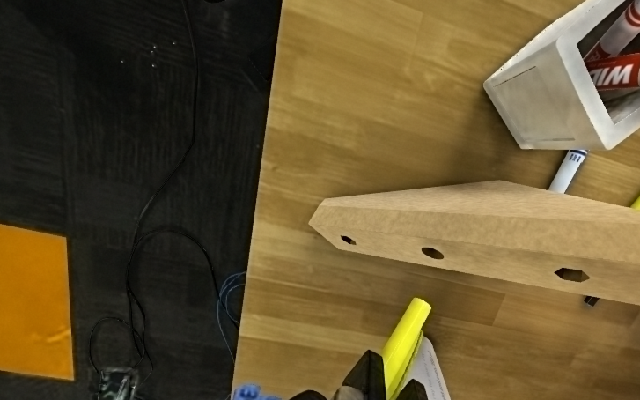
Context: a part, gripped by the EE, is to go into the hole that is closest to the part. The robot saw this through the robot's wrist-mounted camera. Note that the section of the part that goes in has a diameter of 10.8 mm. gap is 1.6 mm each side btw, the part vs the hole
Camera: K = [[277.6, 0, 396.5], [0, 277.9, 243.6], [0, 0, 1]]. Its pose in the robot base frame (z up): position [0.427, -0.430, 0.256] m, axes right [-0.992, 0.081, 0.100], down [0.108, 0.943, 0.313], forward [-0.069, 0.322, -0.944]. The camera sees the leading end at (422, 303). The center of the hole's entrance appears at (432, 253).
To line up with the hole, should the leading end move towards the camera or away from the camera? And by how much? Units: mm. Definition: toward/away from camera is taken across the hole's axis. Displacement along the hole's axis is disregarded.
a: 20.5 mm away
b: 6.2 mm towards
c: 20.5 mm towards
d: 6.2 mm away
d

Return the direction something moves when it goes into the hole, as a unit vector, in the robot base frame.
[-0.50, -0.65, -0.57]

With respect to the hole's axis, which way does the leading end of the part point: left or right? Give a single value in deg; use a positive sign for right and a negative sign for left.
8

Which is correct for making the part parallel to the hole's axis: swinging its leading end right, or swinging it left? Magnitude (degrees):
left, 8°

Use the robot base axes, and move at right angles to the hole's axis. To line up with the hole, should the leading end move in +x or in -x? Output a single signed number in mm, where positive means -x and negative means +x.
-3.9

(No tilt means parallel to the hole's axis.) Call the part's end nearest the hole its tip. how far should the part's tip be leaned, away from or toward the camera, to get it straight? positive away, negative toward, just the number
-4°

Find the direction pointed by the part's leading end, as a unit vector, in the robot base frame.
[-0.61, -0.54, -0.58]

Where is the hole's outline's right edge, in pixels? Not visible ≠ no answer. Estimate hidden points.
(443, 257)

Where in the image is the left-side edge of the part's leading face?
(413, 298)

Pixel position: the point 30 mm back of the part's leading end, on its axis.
(393, 356)

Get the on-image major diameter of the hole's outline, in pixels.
24 px

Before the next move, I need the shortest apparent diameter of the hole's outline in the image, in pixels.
9 px

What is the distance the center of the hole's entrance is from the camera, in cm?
16.5 cm

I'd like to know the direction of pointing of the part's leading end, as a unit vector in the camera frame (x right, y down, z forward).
[0.51, -0.76, 0.41]

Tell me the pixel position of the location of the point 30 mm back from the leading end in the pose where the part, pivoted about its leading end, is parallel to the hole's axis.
(400, 360)

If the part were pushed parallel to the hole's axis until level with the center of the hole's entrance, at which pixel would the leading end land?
(441, 252)

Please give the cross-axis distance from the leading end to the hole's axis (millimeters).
7.7 mm
